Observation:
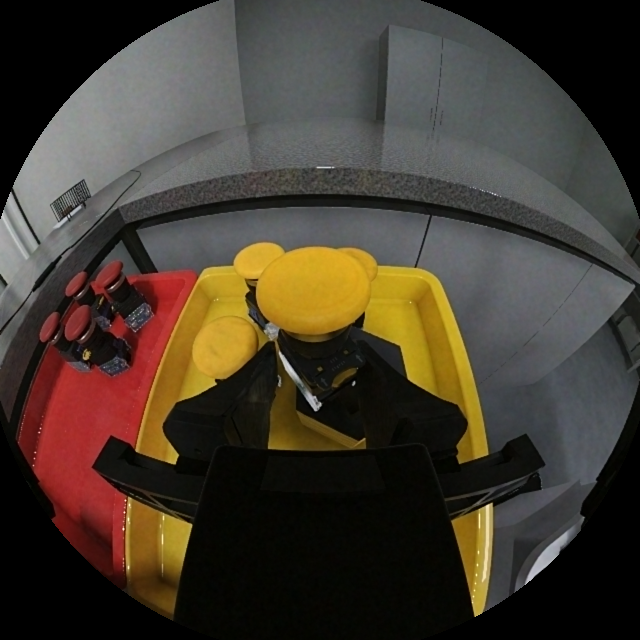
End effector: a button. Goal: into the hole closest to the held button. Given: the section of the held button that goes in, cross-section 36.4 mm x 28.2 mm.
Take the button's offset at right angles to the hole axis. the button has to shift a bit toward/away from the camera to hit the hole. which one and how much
away, 4.5 mm
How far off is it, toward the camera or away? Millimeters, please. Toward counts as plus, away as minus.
+4.5 mm
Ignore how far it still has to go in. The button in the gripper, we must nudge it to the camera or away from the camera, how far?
Away from the camera, 4.5 mm.
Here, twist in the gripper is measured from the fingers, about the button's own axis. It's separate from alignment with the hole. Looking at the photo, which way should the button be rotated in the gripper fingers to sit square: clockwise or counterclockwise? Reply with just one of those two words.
clockwise
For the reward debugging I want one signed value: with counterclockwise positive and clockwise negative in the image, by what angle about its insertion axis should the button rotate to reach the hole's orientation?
-3°
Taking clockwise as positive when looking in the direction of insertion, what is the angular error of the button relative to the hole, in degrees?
-3°
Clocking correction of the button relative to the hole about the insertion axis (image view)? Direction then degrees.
CW 3 deg
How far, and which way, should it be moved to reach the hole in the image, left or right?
19.2 mm right
